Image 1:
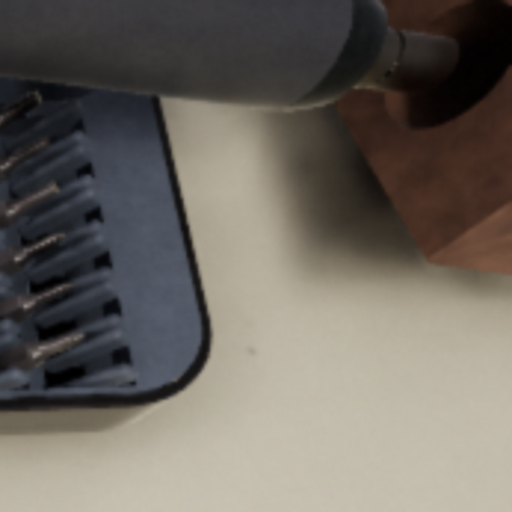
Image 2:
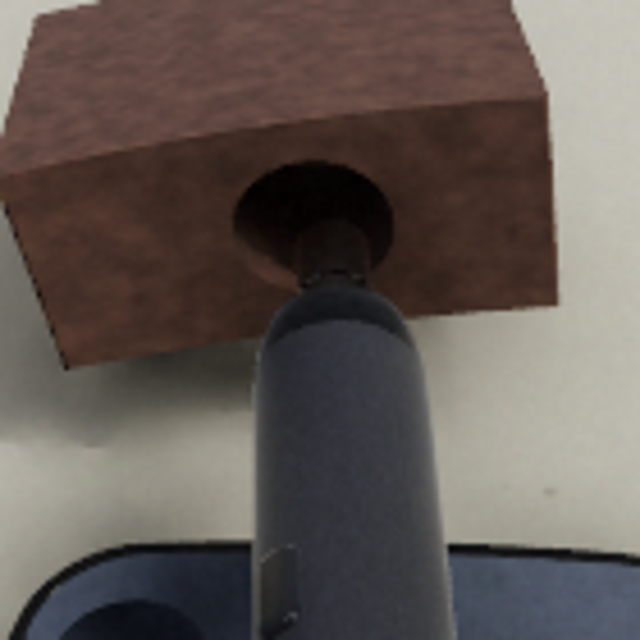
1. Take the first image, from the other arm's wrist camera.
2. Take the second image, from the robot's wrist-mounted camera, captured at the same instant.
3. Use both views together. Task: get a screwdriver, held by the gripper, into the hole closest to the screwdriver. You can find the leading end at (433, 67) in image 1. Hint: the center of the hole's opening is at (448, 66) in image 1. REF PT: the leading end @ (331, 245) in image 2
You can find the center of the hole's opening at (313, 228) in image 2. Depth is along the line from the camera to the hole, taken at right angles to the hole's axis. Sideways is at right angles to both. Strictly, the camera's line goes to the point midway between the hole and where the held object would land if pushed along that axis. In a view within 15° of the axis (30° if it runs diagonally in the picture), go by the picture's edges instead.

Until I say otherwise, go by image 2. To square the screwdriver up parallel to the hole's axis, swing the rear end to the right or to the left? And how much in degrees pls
Right, 1°
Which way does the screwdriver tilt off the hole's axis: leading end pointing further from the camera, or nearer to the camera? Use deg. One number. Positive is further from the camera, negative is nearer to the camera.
-3
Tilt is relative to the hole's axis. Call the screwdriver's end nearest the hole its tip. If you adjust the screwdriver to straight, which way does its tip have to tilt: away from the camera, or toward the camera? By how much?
Away from the camera, 3 degrees
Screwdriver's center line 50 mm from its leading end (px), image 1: (147, 25)
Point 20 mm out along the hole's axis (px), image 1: (347, 46)
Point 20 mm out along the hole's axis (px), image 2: (320, 326)
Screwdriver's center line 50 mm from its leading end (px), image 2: (350, 575)
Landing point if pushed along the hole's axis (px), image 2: (329, 223)
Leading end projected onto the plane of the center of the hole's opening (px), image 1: (457, 71)
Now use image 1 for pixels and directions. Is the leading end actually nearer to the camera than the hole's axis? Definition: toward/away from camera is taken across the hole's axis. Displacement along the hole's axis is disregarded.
Yes
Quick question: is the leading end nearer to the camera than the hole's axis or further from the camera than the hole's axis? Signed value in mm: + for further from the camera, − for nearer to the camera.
-1.8
